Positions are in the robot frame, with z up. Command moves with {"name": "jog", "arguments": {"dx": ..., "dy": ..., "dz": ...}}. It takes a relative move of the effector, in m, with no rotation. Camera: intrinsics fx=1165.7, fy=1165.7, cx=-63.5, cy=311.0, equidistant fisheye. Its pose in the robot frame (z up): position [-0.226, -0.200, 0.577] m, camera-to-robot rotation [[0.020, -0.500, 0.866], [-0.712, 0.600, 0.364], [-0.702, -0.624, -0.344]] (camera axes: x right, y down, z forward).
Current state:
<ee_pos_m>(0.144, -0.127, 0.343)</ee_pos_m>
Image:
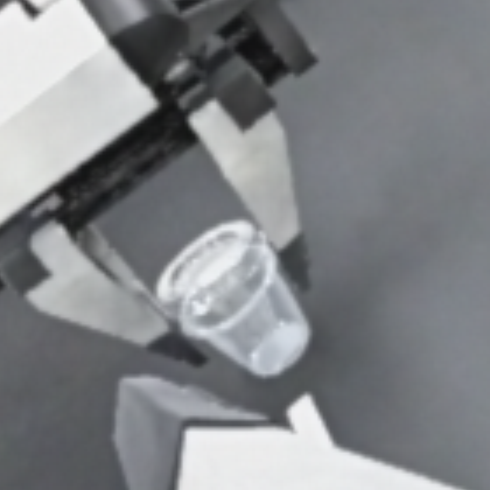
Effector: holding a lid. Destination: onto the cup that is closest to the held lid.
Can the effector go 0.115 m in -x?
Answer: {"name": "jog", "arguments": {"dx": -0.115, "dy": 0.000, "dz": 0.000}}
